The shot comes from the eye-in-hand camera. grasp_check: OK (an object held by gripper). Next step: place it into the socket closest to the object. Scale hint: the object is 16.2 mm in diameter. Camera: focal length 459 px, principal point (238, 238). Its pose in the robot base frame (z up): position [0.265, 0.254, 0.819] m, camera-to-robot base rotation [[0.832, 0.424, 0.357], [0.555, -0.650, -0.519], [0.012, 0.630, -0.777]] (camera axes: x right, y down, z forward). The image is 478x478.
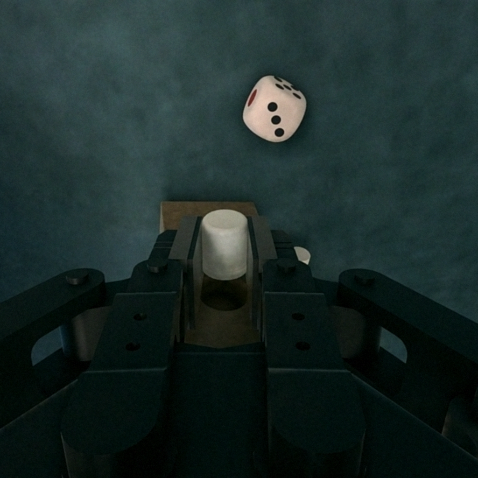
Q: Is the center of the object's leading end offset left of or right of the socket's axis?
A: Left
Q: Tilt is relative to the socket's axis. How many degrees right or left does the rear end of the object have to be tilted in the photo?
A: 7° right.
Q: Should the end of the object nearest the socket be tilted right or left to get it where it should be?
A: left
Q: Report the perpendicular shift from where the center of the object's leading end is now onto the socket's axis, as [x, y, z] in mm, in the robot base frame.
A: [0.2, 0.1, 6.6]
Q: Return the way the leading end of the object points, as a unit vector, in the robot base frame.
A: [0.54, -0.84, 0.10]
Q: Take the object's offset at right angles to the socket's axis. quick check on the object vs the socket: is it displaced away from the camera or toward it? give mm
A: away from the camera, 6 mm
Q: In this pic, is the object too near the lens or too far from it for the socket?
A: Too far
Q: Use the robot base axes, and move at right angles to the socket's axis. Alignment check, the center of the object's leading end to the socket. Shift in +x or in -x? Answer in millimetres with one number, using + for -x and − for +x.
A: 0
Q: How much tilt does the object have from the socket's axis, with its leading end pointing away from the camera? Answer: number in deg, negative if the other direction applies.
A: -5
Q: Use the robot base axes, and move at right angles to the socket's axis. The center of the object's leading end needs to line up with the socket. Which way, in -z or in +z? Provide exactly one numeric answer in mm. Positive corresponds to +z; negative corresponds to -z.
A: 7
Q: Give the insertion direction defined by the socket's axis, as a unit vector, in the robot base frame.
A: [0.43, -0.90, 0.00]
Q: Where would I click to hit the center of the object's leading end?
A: (224, 265)
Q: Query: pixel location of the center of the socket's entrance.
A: (223, 291)
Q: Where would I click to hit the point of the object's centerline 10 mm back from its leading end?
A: (224, 241)
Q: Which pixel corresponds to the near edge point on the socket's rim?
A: (220, 310)
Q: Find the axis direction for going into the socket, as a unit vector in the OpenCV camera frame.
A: [-0.14, 0.77, 0.62]
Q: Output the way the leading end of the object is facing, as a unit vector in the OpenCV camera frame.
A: [-0.02, 0.83, 0.55]
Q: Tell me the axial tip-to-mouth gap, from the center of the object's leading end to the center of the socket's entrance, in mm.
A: 6
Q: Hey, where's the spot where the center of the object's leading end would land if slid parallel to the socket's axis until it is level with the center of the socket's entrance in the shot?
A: (222, 277)
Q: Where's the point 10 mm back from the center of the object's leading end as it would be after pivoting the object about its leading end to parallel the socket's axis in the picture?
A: (228, 243)
